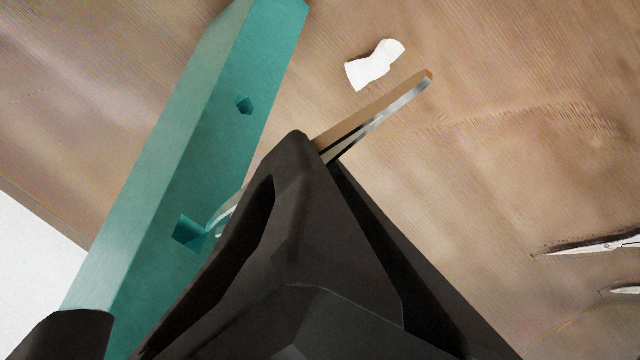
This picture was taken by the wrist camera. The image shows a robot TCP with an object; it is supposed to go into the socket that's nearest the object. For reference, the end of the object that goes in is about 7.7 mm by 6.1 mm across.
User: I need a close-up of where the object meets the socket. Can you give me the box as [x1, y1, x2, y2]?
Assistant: [150, 190, 250, 290]
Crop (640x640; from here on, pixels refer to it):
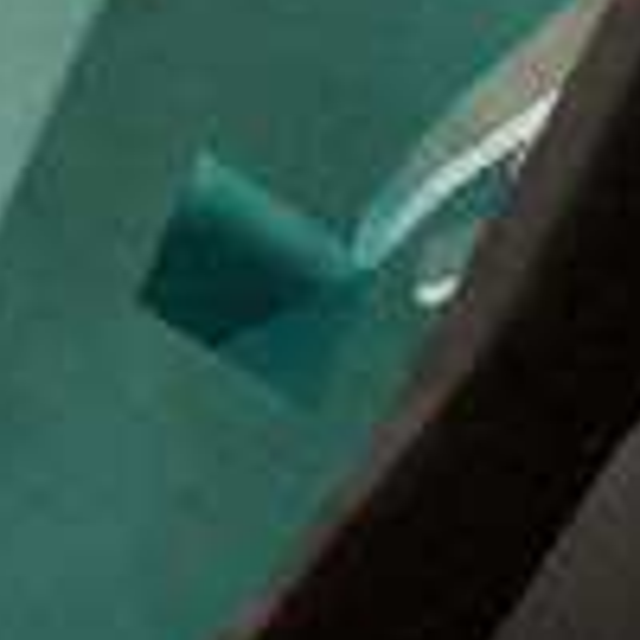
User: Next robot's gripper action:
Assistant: Tilt the object's back end 5° down in the image and 3° closer to the camera, pivoting on its leading end. Roll it 4° clockwise, as seen from its back end. Shift the object 2 mm up in the image. Then guide it straight in.
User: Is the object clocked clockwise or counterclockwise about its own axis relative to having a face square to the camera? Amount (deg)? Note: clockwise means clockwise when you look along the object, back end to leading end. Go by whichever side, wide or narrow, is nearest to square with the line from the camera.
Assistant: Counterclockwise, 32°
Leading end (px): [397, 259]
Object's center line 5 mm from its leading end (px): [459, 214]
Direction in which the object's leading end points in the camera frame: [-0.65, 0.44, 0.62]
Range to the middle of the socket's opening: 19.6 cm
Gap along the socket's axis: 10 mm
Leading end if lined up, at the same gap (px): [379, 217]
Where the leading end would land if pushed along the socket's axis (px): [275, 323]
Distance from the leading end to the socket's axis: 2 mm
